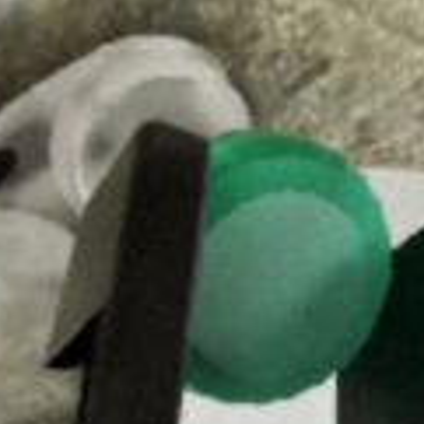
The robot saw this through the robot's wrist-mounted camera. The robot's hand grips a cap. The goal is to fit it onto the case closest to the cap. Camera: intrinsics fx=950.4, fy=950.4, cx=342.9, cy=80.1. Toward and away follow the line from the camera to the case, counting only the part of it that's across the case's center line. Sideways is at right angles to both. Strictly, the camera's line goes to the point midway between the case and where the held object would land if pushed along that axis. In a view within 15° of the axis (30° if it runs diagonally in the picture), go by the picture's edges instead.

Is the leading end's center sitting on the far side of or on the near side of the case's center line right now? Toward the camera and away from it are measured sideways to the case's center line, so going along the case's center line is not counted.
Far side
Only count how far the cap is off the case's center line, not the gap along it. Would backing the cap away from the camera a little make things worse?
Yes
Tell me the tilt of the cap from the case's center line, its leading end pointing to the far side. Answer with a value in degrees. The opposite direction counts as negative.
14
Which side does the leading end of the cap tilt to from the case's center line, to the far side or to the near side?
Far side
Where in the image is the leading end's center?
[250, 256]
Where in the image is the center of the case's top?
[163, 158]
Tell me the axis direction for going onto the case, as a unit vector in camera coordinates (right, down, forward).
[-0.51, -0.35, 0.79]
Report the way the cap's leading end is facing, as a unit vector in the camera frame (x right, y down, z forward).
[-0.40, -0.16, 0.90]
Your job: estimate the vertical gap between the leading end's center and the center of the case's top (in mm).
23.8
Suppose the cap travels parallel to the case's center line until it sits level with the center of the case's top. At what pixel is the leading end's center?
[175, 171]
